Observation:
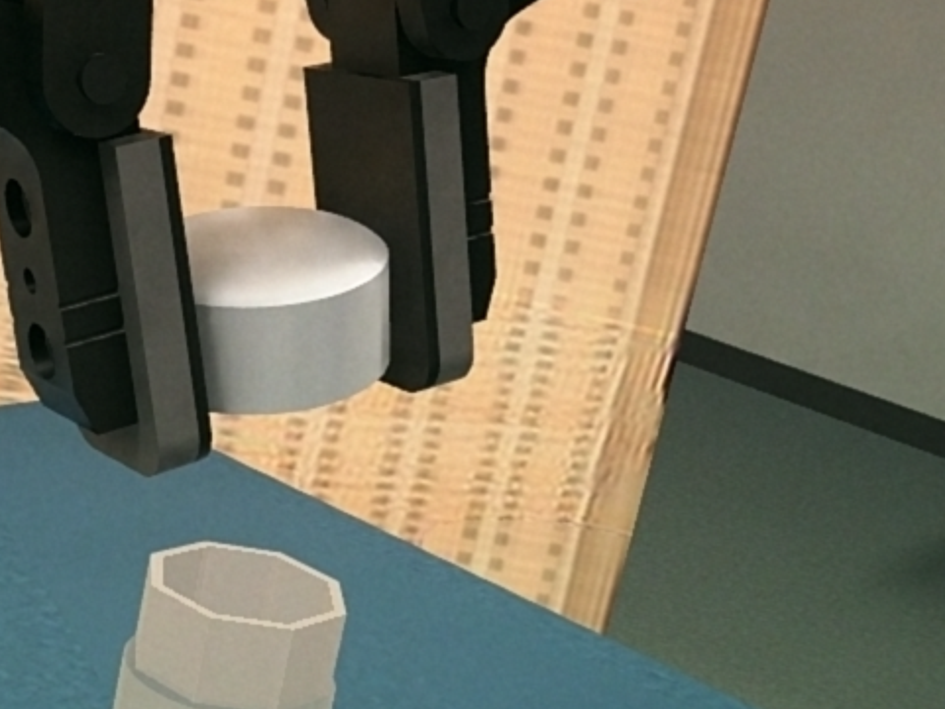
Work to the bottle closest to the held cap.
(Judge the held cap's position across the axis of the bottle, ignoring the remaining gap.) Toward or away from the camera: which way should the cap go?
Toward the camera
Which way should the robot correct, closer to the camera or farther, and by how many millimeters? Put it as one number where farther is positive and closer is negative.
-4.9 mm
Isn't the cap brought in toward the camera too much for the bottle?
No
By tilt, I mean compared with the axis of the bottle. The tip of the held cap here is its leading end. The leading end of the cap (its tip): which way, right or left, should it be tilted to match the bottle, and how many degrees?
Left, 12°
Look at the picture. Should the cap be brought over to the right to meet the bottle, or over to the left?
right
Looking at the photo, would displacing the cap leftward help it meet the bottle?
No
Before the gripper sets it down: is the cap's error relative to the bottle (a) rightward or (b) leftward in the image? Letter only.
b
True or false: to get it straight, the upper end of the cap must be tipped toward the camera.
False
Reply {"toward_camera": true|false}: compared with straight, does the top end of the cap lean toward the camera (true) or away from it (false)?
{"toward_camera": true}
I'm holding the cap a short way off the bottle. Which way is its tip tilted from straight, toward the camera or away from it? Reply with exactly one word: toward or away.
away
